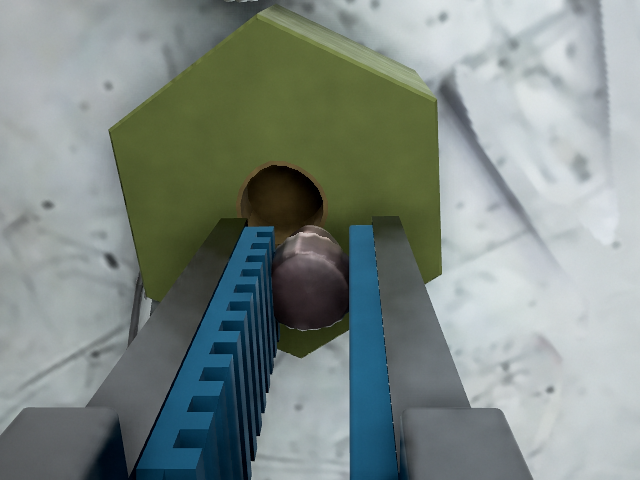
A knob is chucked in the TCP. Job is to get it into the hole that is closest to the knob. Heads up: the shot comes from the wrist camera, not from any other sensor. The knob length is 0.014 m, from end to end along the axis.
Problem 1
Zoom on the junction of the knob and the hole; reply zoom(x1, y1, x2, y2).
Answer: zoom(210, 120, 450, 360)
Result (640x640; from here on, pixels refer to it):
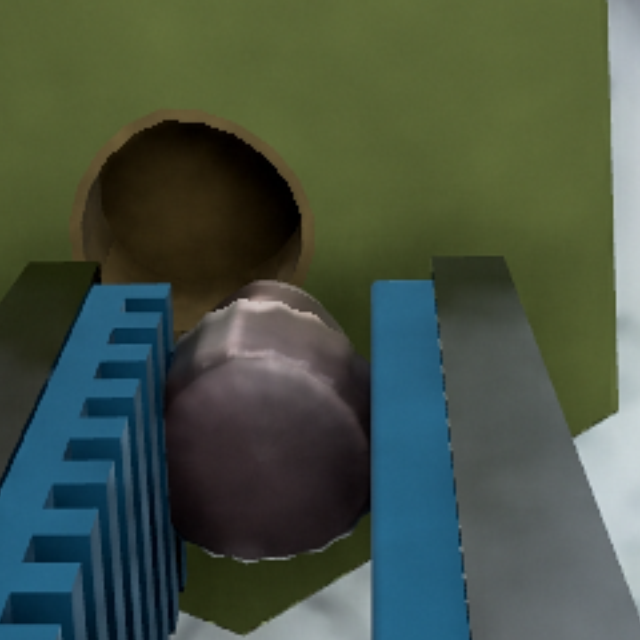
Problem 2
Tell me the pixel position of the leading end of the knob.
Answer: (273, 341)
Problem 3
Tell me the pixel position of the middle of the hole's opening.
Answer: (190, 229)
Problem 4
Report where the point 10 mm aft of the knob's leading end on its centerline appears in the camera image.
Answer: (264, 422)
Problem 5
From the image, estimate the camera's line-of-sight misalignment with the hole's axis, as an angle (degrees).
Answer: 20°
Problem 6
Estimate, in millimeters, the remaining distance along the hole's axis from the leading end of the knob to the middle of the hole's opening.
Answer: 7.2 mm
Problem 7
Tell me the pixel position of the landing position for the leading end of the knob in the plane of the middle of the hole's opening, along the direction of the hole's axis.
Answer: (277, 292)
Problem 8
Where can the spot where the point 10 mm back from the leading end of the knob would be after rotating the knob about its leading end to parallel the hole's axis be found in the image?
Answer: (265, 422)
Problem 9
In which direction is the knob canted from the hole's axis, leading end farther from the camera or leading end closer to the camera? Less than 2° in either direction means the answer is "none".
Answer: none
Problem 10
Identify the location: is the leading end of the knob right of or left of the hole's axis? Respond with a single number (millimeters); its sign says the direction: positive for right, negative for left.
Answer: +5.6
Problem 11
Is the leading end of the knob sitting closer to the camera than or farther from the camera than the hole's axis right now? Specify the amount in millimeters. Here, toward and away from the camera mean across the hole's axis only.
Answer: Farther, 3.0 mm
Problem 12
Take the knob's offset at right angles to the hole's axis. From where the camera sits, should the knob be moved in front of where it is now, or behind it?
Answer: in front
